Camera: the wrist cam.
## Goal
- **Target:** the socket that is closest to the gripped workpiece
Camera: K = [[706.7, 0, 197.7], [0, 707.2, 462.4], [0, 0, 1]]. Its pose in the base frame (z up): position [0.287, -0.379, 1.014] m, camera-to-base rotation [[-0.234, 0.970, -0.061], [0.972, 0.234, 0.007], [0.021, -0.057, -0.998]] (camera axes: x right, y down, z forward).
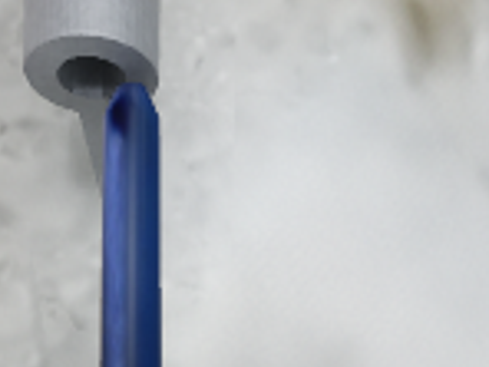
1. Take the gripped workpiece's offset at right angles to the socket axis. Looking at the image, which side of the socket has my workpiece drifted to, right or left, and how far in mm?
Right, 6.9 mm

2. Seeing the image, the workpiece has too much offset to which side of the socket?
The right

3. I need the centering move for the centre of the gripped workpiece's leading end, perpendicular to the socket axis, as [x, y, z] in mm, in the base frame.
[1.6, -6.7, -0.1]

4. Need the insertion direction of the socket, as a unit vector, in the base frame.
[-0.97, -0.23, 0.00]

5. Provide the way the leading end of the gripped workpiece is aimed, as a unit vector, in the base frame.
[-0.95, -0.22, 0.22]

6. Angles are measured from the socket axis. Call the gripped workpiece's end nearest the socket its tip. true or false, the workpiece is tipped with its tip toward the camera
true

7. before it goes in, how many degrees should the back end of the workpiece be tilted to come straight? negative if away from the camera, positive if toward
+13°

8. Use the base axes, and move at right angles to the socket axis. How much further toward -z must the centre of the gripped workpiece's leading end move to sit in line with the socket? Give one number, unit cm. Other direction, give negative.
+0.01
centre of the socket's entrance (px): (92, 78)
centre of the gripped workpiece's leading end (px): (131, 88)
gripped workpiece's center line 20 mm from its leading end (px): (131, 208)
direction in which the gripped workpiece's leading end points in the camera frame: [0.01, -0.99, -0.17]
